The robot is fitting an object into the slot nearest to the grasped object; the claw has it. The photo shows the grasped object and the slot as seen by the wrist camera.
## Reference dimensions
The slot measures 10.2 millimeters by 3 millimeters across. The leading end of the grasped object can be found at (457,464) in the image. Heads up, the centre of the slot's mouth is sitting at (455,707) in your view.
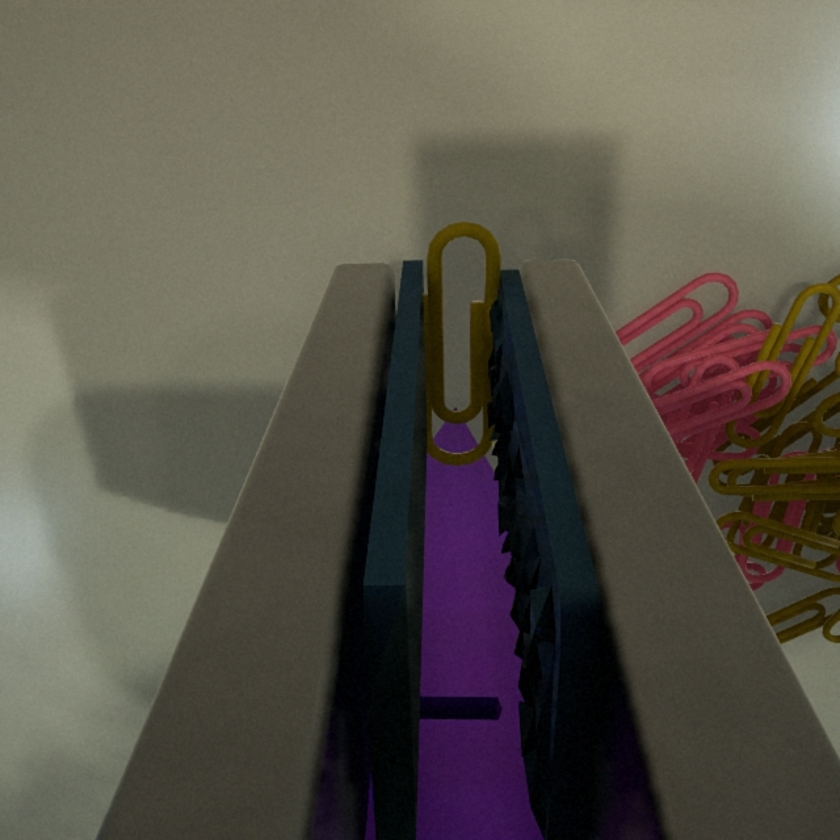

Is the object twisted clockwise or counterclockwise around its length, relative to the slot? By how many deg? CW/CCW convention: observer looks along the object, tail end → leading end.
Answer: counterclockwise, 1°
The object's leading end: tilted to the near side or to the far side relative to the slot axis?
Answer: far side
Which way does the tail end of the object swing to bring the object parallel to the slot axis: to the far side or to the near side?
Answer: far side
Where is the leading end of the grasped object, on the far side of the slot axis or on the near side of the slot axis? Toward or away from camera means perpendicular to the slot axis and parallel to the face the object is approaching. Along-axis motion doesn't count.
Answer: far side
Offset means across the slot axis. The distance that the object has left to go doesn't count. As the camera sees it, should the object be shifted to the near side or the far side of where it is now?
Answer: the near side
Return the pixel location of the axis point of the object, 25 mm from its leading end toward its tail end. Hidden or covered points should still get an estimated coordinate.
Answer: (456,265)
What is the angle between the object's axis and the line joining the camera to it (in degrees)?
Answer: 50°
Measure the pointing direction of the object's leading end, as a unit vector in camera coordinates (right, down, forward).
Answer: [0.03, 0.80, 0.60]
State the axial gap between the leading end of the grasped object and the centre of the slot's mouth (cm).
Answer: 2.10 cm
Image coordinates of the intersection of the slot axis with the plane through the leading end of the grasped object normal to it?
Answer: (456,569)
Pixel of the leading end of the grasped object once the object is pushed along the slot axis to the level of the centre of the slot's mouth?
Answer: (457,597)
